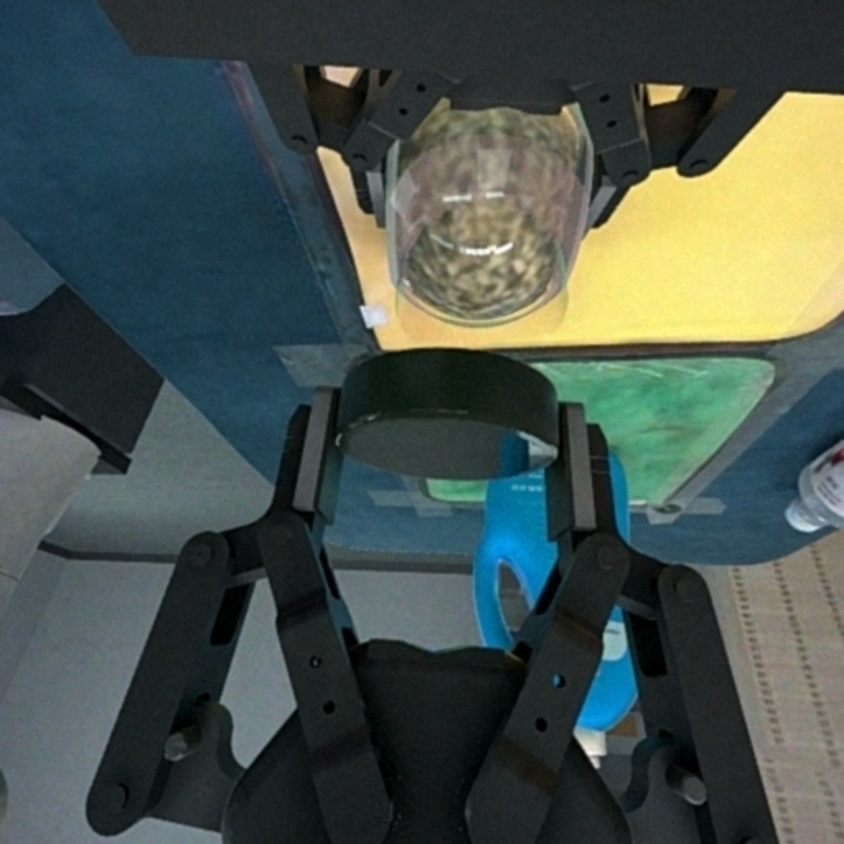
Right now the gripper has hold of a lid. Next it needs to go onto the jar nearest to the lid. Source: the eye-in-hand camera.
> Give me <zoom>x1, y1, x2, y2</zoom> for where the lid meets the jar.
<zoom>270, 170, 650, 550</zoom>
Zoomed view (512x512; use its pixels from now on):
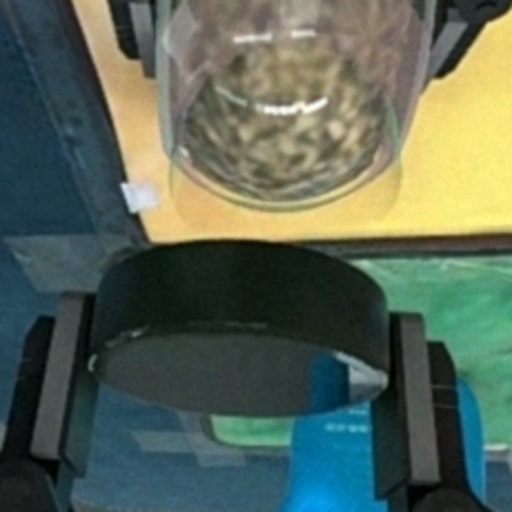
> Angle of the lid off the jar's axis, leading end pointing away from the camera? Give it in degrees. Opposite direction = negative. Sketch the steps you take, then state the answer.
Leading end at (240, 308)
10 mm back along its center line: (237, 349)
If it were straight, that would be at (237, 345)
The difference has a component of 4.2 px farther from the camera
At about 2.29 px/mm, that's 4.2 / 2.29 = 1.8 mm
Its rear end leans asin(1.8 / 10) = 10° that way, so its leading end points closer to the camera
So: -10
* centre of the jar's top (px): (282, 160)
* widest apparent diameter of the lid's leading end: 291 px
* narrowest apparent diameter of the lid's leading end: 118 px
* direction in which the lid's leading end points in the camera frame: [0.07, -0.93, 0.35]
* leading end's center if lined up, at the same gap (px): (281, 311)
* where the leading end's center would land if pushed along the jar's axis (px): (248, 158)
